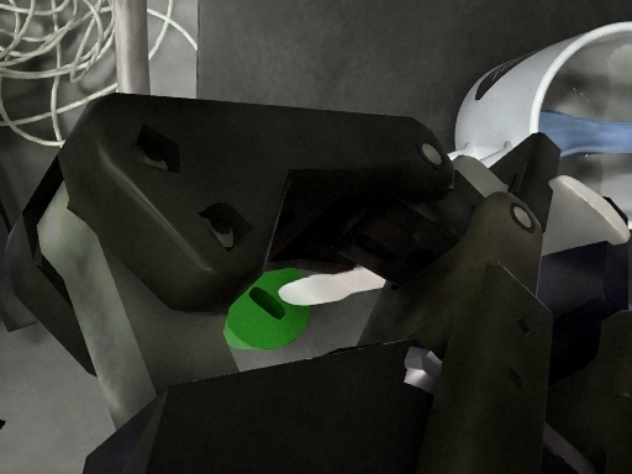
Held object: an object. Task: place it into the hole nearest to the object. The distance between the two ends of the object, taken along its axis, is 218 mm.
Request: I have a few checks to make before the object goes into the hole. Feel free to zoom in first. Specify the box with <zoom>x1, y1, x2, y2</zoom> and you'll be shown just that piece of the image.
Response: <zoom>210, 240, 340, 370</zoom>
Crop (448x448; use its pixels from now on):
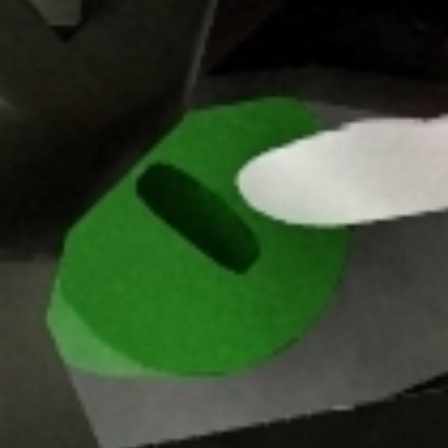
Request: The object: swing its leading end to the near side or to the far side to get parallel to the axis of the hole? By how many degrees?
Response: 0°
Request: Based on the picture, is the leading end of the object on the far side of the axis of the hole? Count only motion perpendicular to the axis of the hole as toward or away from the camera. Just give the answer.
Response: yes
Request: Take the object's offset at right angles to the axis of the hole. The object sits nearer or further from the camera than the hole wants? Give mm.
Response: Further, 7.5 mm.
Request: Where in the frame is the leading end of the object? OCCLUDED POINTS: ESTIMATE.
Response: (255,200)
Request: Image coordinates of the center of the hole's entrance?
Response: (200,215)
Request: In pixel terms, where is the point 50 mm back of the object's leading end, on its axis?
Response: (367,168)
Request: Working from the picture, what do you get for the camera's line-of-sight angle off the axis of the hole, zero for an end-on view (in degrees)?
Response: 15°
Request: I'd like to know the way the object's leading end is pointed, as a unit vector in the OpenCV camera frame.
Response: [-0.31, 0.16, 0.94]
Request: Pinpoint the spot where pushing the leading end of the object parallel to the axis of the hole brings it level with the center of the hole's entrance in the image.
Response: (251,202)
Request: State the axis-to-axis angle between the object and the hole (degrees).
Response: 0°
